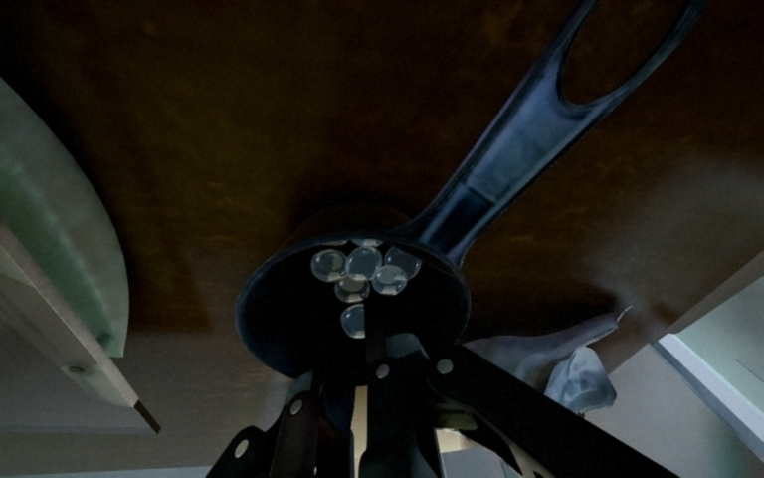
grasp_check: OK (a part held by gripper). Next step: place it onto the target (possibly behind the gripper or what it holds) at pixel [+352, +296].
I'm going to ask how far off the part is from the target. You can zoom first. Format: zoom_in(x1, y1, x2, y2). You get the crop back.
zoom_in(310, 270, 410, 370)
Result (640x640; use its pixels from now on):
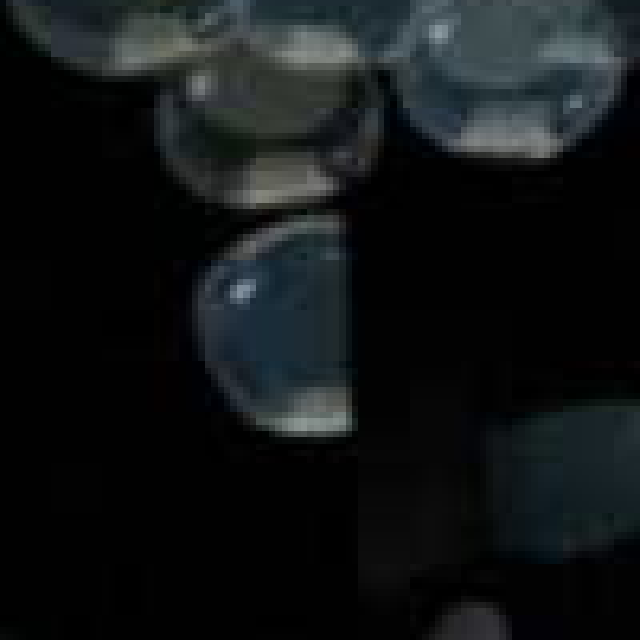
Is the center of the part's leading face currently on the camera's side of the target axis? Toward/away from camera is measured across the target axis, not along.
No
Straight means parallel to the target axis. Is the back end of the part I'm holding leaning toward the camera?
Yes.
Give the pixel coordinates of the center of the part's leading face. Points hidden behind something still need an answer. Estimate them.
(322, 293)
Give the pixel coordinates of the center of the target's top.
(268, 169)
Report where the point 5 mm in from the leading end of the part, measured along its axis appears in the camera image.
(323, 341)
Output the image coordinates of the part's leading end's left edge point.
(203, 295)
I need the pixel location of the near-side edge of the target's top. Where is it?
(268, 119)
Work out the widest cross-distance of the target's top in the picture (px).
143 px
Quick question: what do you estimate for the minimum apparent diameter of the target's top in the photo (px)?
96 px
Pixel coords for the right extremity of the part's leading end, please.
(439, 292)
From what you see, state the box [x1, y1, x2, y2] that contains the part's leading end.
[204, 201, 439, 380]
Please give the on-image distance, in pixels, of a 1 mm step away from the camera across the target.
8.4
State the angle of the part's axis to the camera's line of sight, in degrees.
42 degrees
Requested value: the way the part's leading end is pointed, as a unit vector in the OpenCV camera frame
[-0.08, -0.43, 0.90]
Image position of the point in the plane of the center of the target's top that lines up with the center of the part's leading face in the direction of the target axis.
(322, 187)
